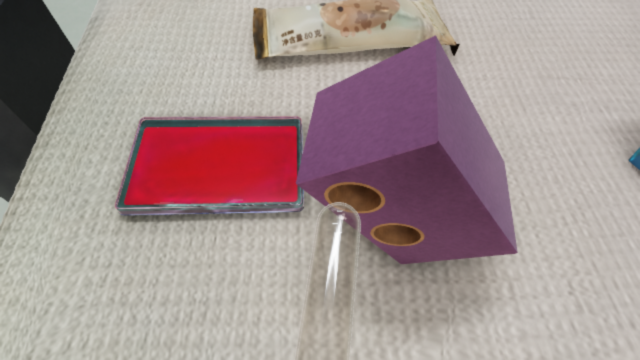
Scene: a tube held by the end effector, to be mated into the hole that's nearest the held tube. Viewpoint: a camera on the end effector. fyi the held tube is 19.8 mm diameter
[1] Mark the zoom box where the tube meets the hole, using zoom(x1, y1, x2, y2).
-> zoom(240, 120, 460, 340)
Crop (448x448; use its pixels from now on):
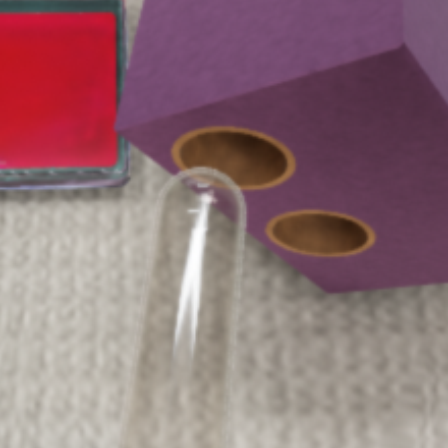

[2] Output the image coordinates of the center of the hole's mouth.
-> (232, 160)

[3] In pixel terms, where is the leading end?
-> (205, 173)

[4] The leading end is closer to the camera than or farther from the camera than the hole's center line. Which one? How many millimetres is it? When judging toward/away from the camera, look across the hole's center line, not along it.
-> 2 mm closer

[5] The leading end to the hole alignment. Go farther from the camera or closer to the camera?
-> farther

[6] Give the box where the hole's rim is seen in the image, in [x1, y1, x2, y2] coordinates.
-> [179, 131, 287, 186]

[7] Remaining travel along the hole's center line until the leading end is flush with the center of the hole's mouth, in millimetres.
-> 5 mm

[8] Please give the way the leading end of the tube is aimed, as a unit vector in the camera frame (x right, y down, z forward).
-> [0.14, -0.83, 0.54]

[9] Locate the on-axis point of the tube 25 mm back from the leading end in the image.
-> (192, 278)

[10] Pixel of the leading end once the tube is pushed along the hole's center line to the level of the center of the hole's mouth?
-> (208, 153)

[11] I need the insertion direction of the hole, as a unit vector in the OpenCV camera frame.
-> [0.16, -0.83, 0.53]

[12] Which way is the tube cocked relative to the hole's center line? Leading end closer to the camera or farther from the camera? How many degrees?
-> 0°

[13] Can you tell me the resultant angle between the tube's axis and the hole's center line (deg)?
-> 1
